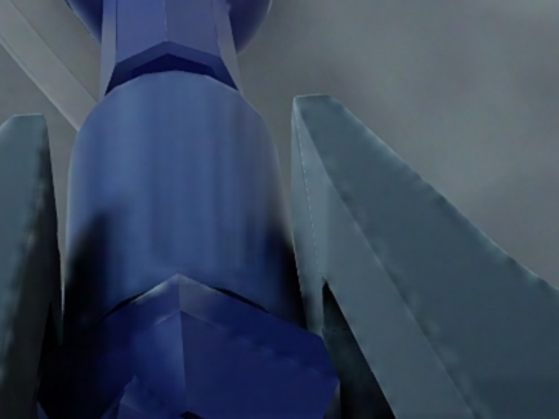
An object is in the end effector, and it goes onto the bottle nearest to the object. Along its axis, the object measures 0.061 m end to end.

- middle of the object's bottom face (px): [173, 167]
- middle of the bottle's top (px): [171, 108]
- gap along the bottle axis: 15.4 mm
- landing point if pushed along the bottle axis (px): [171, 104]

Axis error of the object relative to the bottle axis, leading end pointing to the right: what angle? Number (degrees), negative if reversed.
-1

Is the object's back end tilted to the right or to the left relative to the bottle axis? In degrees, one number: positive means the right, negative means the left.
1

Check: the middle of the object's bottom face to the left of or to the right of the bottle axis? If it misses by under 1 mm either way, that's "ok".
ok

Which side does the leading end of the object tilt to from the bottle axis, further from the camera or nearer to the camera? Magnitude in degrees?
further, 3°

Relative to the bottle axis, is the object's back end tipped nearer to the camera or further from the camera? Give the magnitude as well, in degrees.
nearer, 3°

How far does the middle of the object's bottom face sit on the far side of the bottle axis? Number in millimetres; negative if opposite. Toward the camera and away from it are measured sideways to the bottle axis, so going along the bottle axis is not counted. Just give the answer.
-0.5

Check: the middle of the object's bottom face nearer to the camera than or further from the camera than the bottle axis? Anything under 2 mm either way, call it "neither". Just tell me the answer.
neither
